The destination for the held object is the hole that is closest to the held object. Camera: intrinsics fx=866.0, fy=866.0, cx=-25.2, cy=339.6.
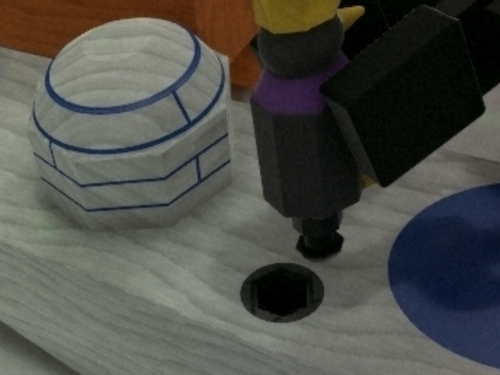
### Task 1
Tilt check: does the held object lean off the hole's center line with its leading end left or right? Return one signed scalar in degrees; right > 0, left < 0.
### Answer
4
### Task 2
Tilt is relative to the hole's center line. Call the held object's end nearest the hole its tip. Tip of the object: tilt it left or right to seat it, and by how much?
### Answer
Left by 4°
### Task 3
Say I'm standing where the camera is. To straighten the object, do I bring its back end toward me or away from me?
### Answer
Toward
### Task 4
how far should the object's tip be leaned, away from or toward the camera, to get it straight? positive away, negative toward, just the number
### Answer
+4°
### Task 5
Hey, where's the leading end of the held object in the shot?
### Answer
(320, 253)
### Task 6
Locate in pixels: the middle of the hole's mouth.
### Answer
(281, 292)
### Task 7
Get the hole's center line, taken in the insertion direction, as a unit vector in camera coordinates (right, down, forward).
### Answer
[0.28, 0.62, 0.74]
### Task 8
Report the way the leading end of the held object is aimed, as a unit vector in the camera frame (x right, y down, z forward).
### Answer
[0.33, 0.67, 0.67]
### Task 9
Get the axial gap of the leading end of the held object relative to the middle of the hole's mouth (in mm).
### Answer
8.9 mm
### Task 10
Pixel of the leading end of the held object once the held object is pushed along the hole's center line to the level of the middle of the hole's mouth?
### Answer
(319, 288)
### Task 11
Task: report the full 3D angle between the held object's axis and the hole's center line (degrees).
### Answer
6 degrees
